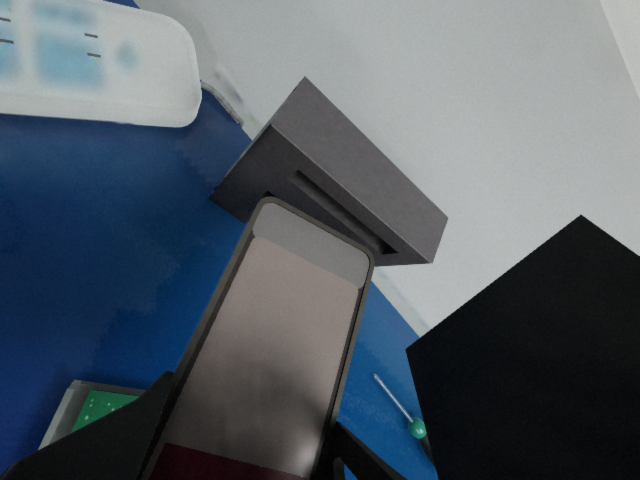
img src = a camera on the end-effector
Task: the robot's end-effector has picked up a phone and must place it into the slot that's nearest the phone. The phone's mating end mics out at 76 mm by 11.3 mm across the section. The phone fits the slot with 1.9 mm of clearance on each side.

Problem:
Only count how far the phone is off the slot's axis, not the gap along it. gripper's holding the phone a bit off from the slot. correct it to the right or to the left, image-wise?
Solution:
to the right
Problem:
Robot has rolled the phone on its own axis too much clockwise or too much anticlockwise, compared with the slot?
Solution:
anticlockwise
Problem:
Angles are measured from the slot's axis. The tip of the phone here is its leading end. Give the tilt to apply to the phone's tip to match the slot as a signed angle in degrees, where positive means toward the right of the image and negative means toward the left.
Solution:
+8°
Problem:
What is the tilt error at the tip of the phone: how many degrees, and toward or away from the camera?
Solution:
5° away from the camera
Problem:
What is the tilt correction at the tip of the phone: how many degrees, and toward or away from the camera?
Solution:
5° toward the camera
